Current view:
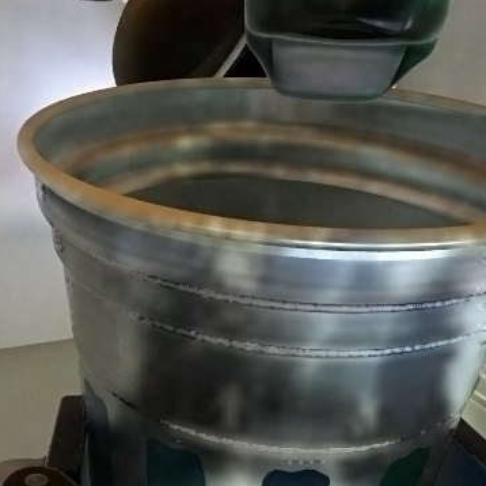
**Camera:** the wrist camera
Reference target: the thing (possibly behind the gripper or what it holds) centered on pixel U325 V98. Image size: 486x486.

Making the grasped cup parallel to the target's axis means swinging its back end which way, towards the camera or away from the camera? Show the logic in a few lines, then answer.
Leading end at (294, 127)
50 mm back along its center line: (262, 366)
If it were straight, that would be at (263, 374)
The difference has a component of 7.7 px away from the camera
At about 2.3 px/mm, that's 7.7 / 2.3 = 3.3 mm
Its back end leans asin(3.3 / 50) = 4° that way, so its leading end points towards the camera
Answer: towards
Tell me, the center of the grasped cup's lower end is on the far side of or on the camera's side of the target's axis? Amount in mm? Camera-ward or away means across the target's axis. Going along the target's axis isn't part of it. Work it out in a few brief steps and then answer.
Leading end at (294, 127), target at (325, 98)
Gap along the axis ≈ 5.5 mm
Pushed straight on, it lands at (298, 94)
Its miss has a component of 2.4 px away from the camera
Scale that way ≈ 0.8 px/mm
Offset = 2.4 / 0.8 = 3.0 mm
Answer: 3.0 mm to the far side
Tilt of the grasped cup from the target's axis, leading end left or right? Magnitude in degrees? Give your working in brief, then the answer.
Leading end at (294, 127)
50 mm back along its center line: (262, 366)
If it were straight, that would be at (263, 374)
The difference has a component of 2.7 px left
At about 4.81 px/mm, that's 2.7 / 4.81 = 0.6 mm
Its back end leans asin(0.6 / 50) = 1° that way, so its leading end points right
Answer: 1° right
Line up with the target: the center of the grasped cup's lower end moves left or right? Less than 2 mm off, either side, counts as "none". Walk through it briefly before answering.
Leading end at (294, 127), target at (325, 98)
Gap along the axis ≈ 5.5 mm
Pushed straight on, it lands at (298, 94)
Its miss has a component of 27.7 px left
Scale that way ≈ 6.07 px/mm
Offset = 27.7 / 6.07 = 4.6 mm
Answer: right
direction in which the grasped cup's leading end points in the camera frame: [0.02, -0.85, -0.53]
